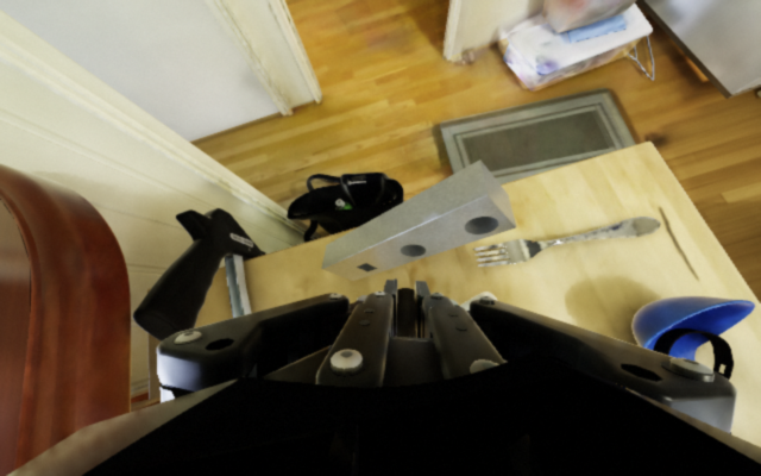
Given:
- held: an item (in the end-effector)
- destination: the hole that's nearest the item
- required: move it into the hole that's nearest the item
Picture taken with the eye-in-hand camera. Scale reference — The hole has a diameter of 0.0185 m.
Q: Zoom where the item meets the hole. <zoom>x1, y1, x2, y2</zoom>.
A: <zoom>310, 190, 480, 360</zoom>
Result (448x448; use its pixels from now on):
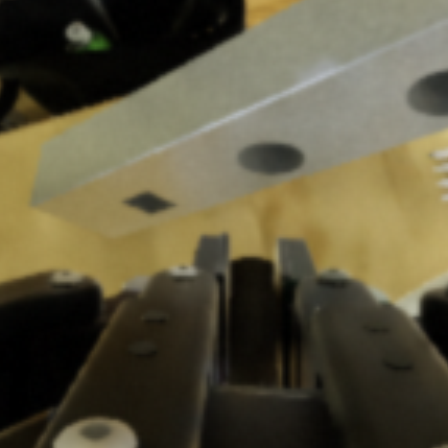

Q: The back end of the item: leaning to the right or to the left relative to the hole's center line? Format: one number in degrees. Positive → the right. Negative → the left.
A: +0.7

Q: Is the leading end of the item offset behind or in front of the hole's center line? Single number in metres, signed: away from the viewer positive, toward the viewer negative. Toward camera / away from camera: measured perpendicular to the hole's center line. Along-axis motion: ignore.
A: -0.003

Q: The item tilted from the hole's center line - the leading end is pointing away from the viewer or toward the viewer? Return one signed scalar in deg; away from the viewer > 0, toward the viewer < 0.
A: +12.4

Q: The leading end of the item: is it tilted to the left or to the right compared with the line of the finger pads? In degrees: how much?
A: right, 0.3°
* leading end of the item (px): [252, 268]
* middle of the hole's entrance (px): [270, 159]
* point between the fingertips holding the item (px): [252, 282]
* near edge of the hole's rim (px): [270, 142]
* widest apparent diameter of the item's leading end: 59 px
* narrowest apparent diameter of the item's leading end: 30 px
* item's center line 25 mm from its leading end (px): [251, 371]
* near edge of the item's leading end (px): [252, 253]
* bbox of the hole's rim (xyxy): [236, 142, 304, 174]
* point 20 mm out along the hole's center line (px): [269, 228]
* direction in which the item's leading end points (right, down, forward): [0.08, -0.73, 0.68]
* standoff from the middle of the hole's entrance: 0.032 m
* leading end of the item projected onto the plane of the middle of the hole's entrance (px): [254, 154]
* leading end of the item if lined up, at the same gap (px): [269, 272]
